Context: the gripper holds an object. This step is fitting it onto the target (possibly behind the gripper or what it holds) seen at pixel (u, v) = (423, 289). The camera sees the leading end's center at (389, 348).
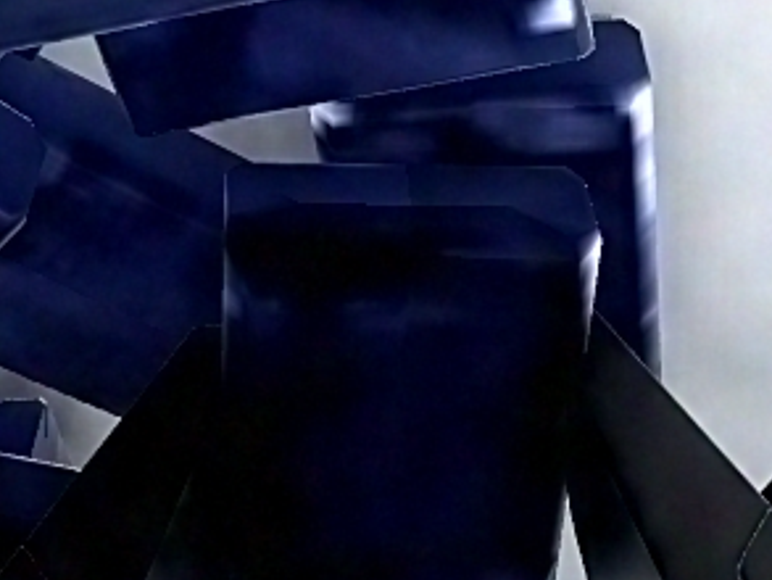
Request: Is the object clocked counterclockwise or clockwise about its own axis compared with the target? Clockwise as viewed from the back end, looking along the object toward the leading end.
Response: Clockwise

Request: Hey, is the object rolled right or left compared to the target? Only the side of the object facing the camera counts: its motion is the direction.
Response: Right

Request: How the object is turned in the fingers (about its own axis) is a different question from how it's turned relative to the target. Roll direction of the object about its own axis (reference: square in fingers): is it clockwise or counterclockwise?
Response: Clockwise

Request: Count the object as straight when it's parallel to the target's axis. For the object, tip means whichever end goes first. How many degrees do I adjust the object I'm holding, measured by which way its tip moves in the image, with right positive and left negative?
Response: 5°

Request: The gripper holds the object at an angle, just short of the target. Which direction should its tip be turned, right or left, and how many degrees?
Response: Right, 5 degrees

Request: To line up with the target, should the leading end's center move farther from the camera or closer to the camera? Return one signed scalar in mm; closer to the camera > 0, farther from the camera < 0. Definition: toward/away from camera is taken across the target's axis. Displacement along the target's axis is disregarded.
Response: +1.9

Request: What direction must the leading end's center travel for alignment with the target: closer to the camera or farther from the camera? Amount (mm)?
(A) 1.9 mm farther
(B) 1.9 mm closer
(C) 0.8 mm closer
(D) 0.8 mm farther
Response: B

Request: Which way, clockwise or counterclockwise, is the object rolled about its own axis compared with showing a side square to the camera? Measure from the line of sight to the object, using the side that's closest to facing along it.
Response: Clockwise

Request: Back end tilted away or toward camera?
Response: toward

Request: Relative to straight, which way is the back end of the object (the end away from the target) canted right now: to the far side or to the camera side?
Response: Camera side
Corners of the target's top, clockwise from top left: (322, 120), (477, 110), (512, 437), (376, 443)
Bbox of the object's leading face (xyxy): [221, 154, 576, 518]
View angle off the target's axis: 45°
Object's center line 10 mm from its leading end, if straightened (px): (385, 429)
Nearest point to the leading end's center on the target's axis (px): (422, 336)
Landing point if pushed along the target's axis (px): (391, 301)
